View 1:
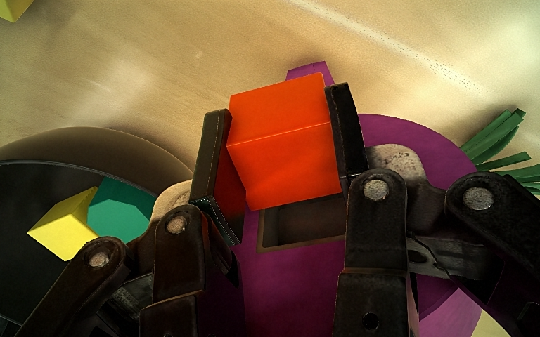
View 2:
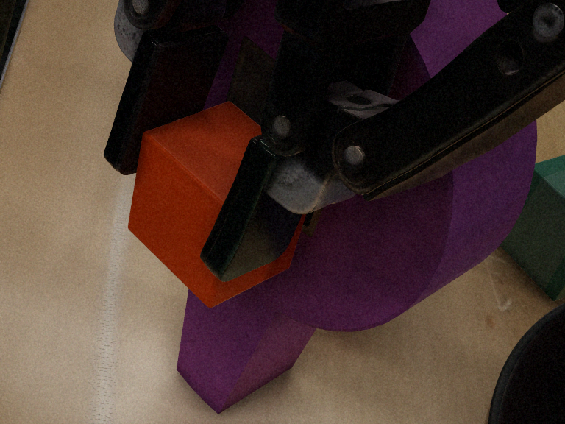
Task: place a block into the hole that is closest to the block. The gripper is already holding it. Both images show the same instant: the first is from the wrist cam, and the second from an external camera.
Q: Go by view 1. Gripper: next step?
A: Roll the block 3 deg clockwise, as seen from its tail end. Shift the block 2.1 mm right and 10.0 mm closer to the camera. Then guide it straight in.
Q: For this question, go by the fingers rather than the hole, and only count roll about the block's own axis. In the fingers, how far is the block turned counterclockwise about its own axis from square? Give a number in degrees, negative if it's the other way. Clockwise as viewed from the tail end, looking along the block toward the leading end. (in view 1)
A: 3
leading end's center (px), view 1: (296, 172)
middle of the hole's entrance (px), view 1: (312, 201)
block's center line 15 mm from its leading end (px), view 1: (285, 137)
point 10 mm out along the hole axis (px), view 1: (305, 180)
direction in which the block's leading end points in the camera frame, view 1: [0.28, 0.75, 0.60]
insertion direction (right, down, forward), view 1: [0.30, 0.75, 0.60]
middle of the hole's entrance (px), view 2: (278, 138)
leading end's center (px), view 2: (261, 184)
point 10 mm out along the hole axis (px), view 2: (249, 150)
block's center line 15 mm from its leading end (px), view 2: (216, 204)
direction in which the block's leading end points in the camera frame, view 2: [0.71, -0.34, 0.62]
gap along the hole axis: 6.7 mm
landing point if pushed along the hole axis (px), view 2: (279, 175)
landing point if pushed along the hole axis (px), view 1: (301, 185)
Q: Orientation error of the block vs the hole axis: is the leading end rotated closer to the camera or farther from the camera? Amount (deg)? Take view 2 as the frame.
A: 1 deg closer
